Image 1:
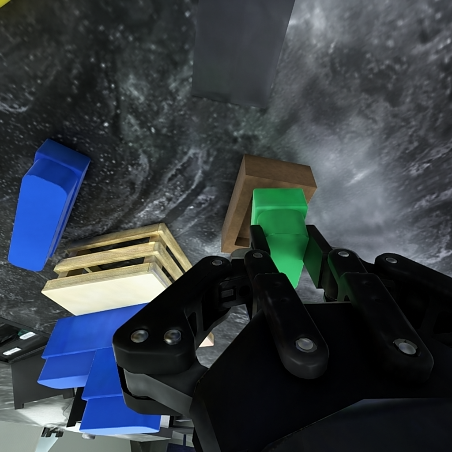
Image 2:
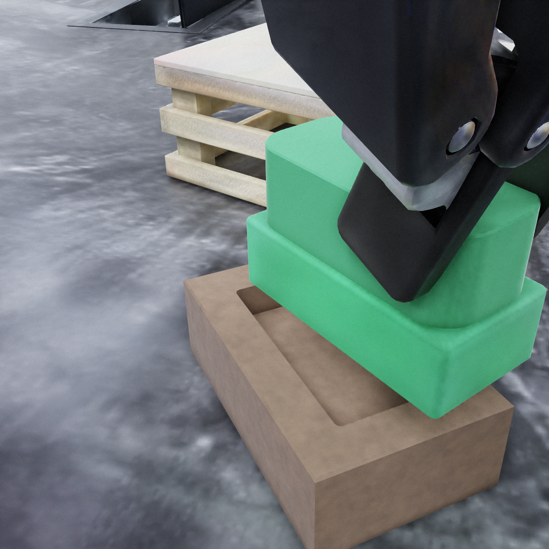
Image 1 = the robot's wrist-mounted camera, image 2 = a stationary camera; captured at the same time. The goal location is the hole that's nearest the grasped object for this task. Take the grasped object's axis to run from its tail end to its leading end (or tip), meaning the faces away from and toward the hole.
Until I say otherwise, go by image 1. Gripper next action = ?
Roll the grasped object 12.6° clockwise, as seen from its tail end. Move the grasped object 8 mm left and 20 mm away from the camera. Then slide it straight in.
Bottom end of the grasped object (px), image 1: (272, 223)
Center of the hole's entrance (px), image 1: (262, 223)
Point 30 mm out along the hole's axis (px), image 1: (265, 252)
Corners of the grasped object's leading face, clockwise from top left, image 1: (253, 188), (302, 187), (288, 251), (249, 251)
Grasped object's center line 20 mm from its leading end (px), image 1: (276, 244)
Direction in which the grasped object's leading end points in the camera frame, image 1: [0.00, -0.71, 0.71]
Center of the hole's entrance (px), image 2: (332, 333)
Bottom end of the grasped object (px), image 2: (378, 315)
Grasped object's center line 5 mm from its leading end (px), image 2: (379, 297)
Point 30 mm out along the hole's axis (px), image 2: (335, 238)
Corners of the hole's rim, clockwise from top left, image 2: (234, 290), (328, 265), (452, 386), (337, 427)
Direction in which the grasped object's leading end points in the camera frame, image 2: [0.02, 0.83, 0.55]
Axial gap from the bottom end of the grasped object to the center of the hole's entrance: 20 mm
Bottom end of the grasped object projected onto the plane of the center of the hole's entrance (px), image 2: (373, 379)
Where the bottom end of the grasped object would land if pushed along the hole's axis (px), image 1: (270, 204)
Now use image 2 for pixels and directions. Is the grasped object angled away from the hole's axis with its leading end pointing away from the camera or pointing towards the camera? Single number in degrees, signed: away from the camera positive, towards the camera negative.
1.4
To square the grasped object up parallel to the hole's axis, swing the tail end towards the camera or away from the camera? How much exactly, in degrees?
1.4° away
